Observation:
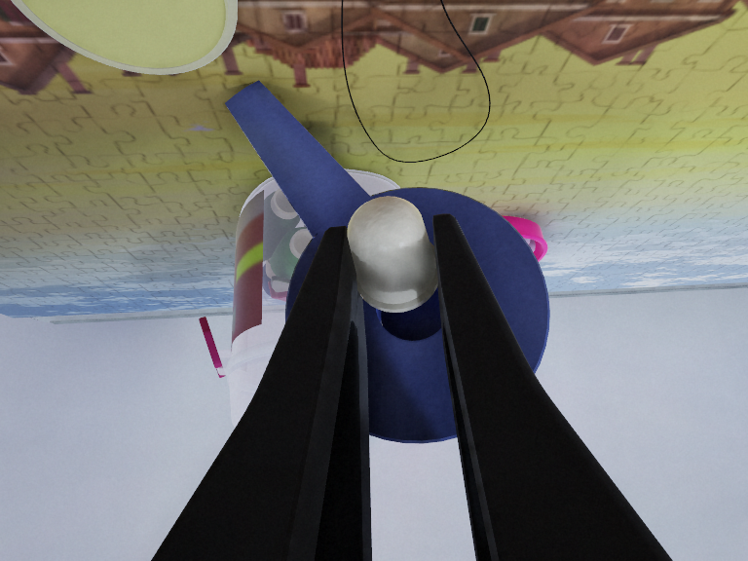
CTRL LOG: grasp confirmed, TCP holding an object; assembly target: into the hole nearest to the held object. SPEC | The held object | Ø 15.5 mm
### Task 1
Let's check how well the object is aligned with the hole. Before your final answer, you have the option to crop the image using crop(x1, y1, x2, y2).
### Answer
crop(290, 210, 500, 420)
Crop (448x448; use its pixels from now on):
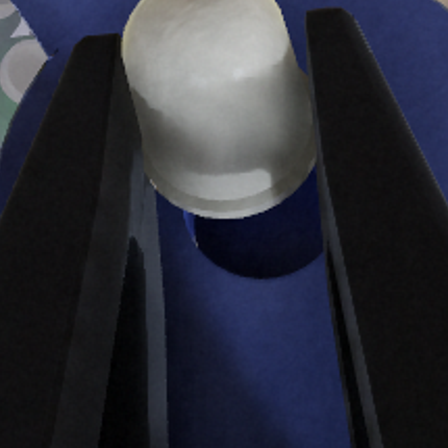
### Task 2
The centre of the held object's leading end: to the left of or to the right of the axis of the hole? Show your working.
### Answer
Leading end at (228, 131), hole at (261, 199)
Gap along the axis ≈ 23.4 mm
Pushed straight in, it lands at (247, 202)
Its miss has a component of 15.1 px left
Scale that way ≈ 9.5 px/mm
Offset = 15.1 / 9.5 = 1.6 mm
So: left
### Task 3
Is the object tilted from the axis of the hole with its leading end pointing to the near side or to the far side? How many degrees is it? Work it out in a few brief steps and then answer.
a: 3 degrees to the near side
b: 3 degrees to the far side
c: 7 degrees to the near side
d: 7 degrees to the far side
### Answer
If it were straight, the object would be seen about 19° from end-on
It's seen about 26° from end-on
Its rear end leans 26 - 19 = 7° to the far side, so its leading end points to the near side
So: c
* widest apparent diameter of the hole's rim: 160 px
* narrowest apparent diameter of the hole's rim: 153 px
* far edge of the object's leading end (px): (211, 52)
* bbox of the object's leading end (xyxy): [137, 50, 322, 218]
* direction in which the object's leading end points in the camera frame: [0.17, 0.41, 0.90]
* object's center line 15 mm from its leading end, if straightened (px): (211, 61)
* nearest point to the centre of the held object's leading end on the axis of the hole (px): (247, 127)
